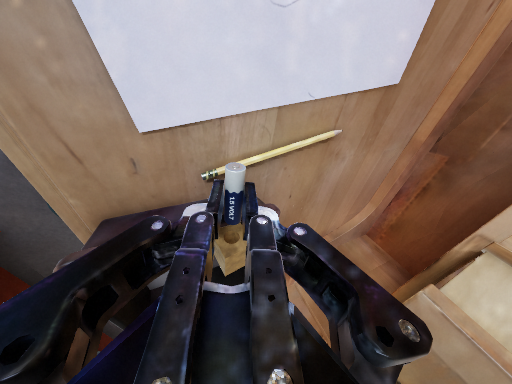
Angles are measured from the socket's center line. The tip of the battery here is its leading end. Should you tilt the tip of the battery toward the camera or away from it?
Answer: away

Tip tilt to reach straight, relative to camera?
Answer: 2° away from the camera.
